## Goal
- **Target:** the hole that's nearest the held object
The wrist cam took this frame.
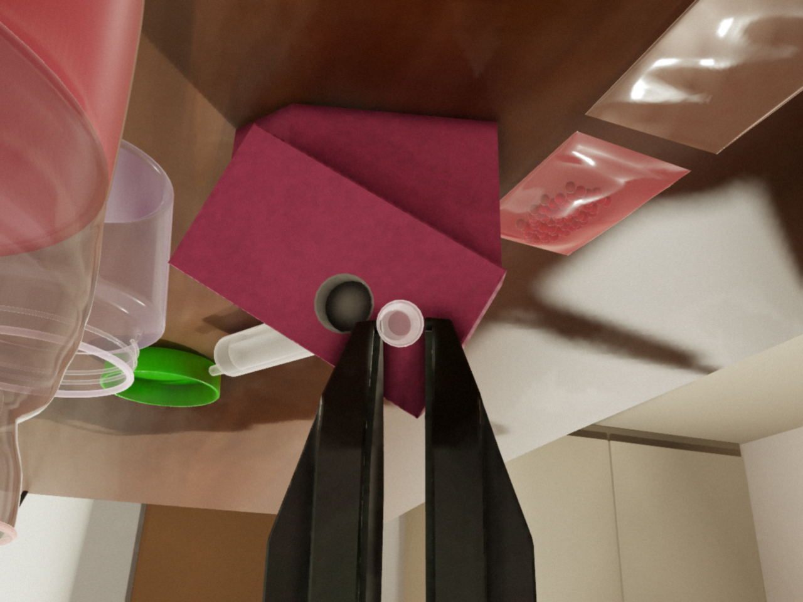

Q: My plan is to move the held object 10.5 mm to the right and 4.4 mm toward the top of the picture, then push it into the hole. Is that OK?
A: No. That move goes the wrong way. Tilt the held object's rear end 10° to the left and 2° toward the top of the picture, pivoting on its leading end. Shift the held object 10.5 mm to the left and 4.4 mm toward the top of the picture. Then push it straight in.
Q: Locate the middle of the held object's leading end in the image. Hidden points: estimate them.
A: (395,325)
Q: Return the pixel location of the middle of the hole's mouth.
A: (343,303)
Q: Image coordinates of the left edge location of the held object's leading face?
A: (379,325)
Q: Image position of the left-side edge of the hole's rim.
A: (316,303)
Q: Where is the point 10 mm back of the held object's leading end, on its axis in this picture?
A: (398,323)
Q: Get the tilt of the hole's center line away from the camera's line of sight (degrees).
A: 11°
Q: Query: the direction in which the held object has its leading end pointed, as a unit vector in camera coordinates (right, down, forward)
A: [-0.07, 0.06, 1.00]
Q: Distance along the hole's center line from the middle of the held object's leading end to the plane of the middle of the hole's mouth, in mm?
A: Can't tell exactly from nearly end-on: about 0 to 7 mm. A look from the side would help.
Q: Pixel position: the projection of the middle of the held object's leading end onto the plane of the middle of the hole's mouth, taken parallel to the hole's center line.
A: (396,325)
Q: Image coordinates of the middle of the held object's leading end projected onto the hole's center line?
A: (342,302)
